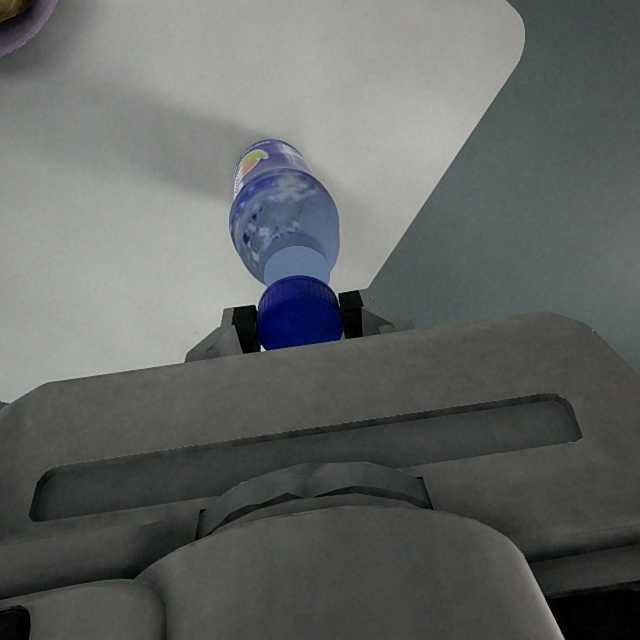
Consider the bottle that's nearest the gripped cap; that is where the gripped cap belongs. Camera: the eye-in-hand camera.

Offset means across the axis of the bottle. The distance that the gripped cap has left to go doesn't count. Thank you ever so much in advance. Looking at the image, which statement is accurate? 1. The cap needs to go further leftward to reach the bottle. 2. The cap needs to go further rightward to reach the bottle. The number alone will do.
2

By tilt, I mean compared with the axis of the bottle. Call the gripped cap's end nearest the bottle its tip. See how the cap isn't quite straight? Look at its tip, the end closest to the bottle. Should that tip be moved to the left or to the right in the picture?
Left

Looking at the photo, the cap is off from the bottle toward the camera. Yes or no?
No

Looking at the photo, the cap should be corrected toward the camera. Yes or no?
Yes

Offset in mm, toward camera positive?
-9.8 mm
